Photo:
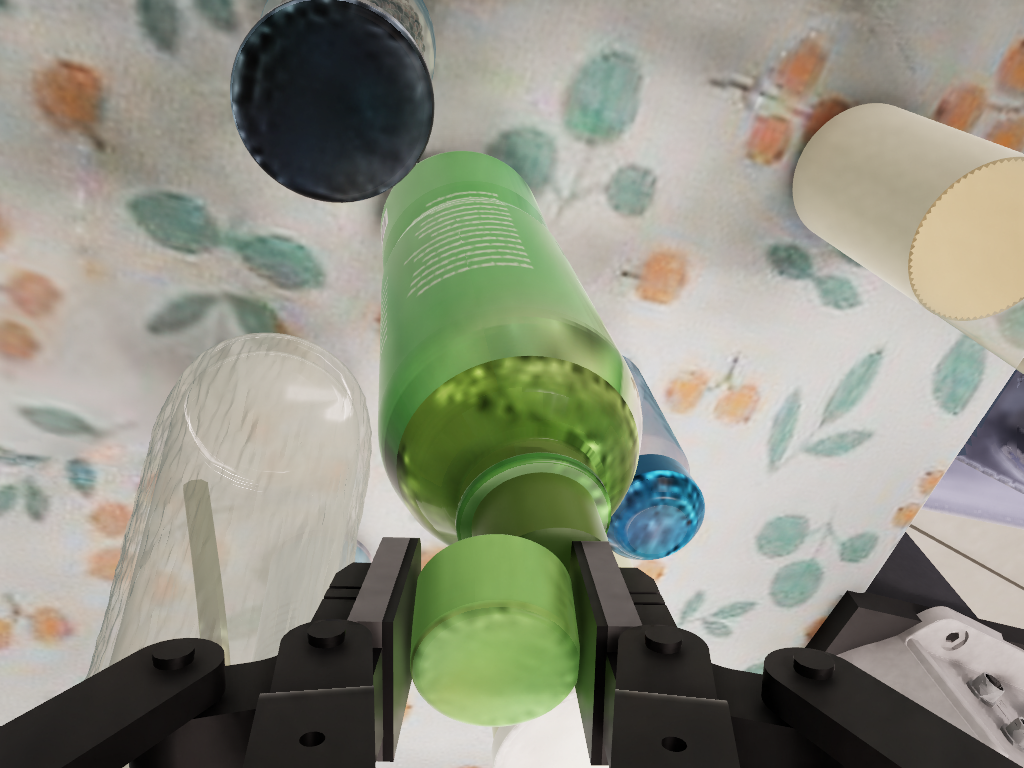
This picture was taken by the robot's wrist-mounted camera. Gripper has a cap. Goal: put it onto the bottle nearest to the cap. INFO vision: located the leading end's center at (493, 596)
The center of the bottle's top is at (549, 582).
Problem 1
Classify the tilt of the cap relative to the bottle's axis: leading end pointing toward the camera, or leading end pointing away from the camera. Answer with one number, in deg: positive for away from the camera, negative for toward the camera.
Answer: 2.1
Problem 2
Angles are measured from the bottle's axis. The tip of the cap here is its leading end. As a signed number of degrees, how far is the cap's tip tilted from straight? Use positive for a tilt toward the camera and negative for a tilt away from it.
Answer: -2.1°
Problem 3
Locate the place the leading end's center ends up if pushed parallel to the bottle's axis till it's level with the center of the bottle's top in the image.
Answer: (492, 589)
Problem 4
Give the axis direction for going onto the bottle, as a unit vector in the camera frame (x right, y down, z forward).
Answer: [-0.13, -0.49, 0.86]
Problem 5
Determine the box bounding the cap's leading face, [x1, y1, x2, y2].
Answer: [414, 533, 572, 653]
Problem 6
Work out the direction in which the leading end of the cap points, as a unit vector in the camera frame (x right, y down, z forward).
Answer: [-0.04, -0.48, 0.88]
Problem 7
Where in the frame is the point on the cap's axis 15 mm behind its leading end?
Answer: (495, 658)
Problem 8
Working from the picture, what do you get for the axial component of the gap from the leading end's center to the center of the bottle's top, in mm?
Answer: 2 mm
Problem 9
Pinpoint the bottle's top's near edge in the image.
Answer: (539, 529)
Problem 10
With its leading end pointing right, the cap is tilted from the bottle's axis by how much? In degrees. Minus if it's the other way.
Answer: 4.9
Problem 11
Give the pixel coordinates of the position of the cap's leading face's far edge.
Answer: (506, 652)
